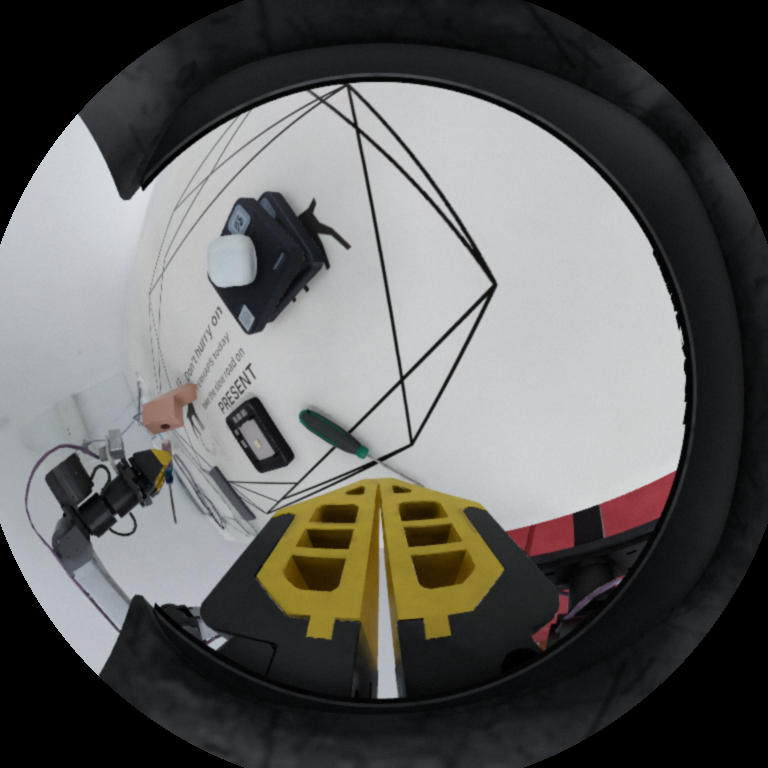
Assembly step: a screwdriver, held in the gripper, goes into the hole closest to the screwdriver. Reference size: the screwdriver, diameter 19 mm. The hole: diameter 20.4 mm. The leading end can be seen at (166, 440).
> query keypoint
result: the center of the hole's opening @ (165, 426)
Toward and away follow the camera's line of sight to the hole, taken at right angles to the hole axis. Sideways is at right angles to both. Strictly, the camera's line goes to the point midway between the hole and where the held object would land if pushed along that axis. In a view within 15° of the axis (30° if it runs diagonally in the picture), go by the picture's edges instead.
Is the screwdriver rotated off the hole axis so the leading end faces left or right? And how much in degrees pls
Right, 3 degrees
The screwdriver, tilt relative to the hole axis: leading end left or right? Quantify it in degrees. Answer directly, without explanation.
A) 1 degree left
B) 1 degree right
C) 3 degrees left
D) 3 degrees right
D
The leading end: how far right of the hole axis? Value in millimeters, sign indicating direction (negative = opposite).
-0.5
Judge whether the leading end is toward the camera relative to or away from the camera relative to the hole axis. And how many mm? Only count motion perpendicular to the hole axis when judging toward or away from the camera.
Can't tell exactly from this view: probably between 14.0 mm toward and 3.0 mm away. A closer look or another angle would help.
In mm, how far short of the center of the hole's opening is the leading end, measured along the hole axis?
30.5 mm
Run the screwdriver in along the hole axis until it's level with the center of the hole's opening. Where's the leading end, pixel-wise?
(165, 425)
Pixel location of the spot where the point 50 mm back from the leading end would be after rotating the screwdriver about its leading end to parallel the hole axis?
(169, 466)
